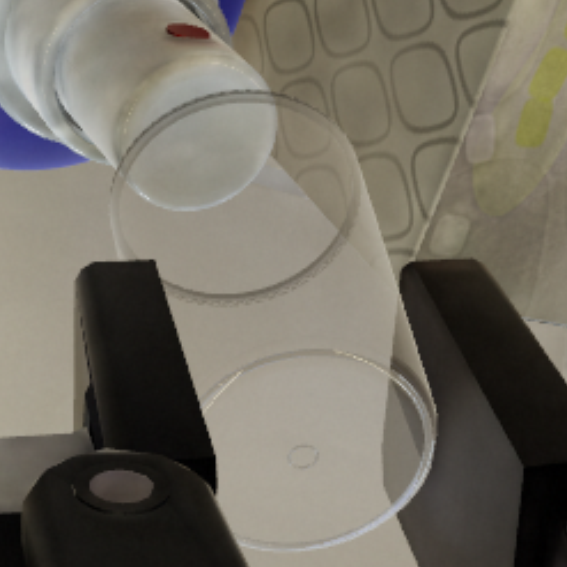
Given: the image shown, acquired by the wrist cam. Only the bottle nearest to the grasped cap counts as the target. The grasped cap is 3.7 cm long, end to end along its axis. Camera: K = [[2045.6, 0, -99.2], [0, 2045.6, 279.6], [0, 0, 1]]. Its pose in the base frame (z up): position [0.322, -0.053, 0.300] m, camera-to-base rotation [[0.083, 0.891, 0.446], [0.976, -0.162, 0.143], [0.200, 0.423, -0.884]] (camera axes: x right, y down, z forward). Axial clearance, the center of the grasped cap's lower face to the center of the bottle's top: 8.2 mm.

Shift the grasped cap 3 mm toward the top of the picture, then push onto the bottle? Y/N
No. Tilt the grasped cap's rear end 11° to the right and 9° toward the top of the picture, pivoting on its leading end. Then make that move, and guide it straight on.
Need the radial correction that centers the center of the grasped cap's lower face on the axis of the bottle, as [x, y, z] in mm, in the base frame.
[-3.1, -0.5, 0.0]
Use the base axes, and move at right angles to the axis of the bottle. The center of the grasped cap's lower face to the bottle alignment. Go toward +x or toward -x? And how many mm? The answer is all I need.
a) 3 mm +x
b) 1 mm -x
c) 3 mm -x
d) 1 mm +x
c
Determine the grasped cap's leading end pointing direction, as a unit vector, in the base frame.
[-0.14, 0.20, -0.97]
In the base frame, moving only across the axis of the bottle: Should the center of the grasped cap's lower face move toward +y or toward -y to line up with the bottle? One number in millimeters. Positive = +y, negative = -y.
0
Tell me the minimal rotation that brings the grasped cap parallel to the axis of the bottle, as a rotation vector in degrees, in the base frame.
[-12, -8, 0]
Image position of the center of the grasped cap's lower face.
(234, 199)
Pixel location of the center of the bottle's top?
(199, 136)
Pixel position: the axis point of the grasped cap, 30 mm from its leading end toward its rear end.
(288, 401)
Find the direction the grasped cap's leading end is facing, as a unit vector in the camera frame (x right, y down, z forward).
[-0.01, -0.57, 0.82]
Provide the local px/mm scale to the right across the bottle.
10.1
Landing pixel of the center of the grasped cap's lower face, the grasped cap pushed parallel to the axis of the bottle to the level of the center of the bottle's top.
(204, 165)
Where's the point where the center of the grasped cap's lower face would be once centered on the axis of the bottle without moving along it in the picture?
(229, 169)
